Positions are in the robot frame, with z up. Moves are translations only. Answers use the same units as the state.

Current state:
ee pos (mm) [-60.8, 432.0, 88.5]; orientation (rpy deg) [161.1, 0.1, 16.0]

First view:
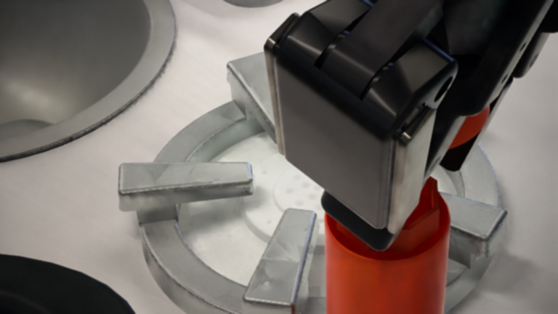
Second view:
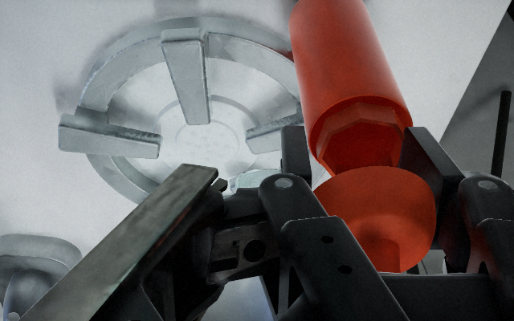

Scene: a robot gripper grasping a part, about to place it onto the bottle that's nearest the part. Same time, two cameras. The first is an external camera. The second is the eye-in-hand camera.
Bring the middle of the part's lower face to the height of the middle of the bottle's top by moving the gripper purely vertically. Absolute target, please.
[-60.8, 432.0, 58.5]
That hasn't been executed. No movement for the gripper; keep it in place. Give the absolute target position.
[-60.8, 432.0, 88.5]
